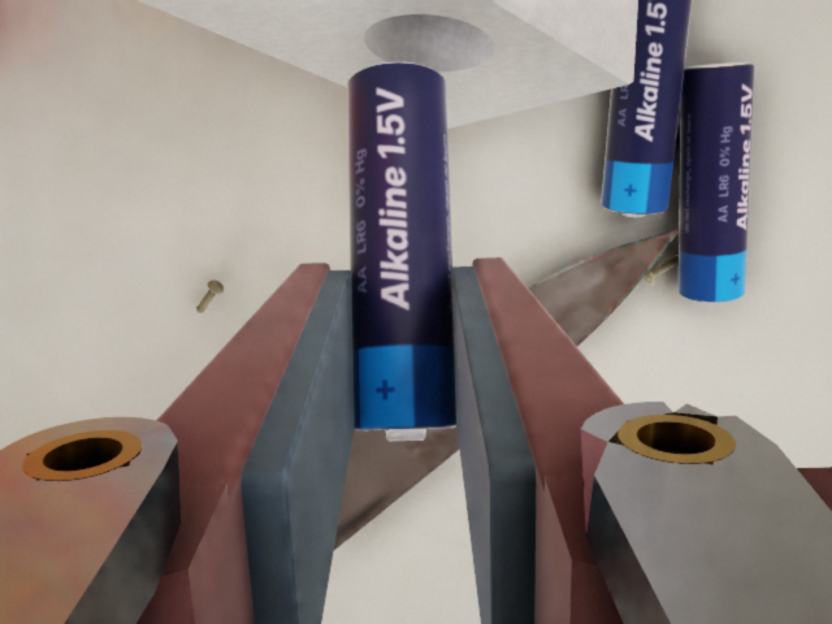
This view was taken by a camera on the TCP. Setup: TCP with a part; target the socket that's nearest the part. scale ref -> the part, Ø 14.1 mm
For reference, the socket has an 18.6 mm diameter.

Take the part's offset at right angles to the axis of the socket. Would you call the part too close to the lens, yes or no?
No
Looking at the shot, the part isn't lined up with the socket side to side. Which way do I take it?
Right
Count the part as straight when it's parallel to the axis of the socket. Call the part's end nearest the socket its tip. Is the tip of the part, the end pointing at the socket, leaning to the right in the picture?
No
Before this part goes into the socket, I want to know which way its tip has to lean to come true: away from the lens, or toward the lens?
Toward the lens
